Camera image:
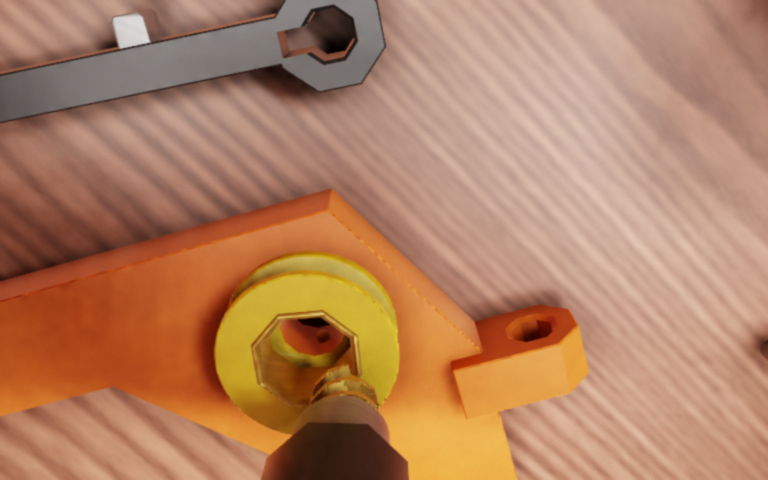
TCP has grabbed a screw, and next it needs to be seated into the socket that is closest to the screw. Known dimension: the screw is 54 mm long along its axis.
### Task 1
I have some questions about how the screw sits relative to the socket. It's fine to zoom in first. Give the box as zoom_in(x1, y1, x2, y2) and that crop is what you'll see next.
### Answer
zoom_in(170, 210, 440, 480)
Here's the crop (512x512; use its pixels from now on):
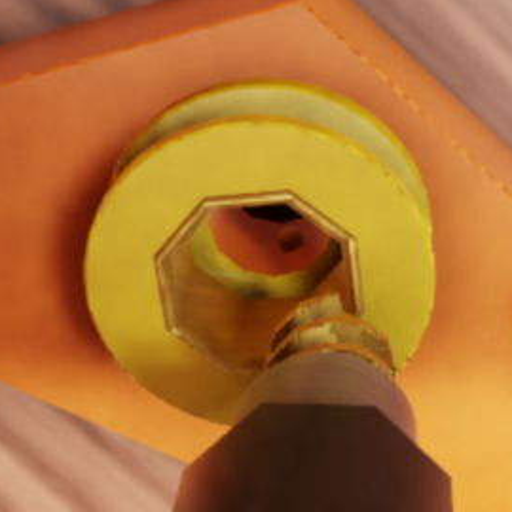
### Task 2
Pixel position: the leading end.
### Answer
(332, 346)
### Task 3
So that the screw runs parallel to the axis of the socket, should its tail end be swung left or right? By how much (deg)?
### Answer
Right, 1 degree
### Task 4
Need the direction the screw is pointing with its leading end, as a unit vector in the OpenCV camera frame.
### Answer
[-0.01, -0.28, 0.96]
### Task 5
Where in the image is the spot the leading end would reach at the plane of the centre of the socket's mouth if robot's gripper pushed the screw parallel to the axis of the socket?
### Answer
(333, 335)
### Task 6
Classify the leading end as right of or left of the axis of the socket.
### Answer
Right
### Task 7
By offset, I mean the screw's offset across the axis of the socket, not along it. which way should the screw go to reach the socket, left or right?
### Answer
left
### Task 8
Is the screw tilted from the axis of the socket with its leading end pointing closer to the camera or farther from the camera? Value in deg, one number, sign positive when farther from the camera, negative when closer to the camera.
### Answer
4
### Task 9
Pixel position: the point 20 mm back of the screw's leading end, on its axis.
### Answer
(321, 463)
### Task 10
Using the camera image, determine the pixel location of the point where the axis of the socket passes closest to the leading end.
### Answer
(257, 297)
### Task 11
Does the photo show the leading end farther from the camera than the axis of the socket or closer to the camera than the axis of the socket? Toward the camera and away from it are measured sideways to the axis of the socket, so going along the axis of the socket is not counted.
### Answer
Farther
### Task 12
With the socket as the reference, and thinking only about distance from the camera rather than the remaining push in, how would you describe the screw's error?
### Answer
Further from the camera than the target
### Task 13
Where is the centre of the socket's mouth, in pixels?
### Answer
(259, 286)
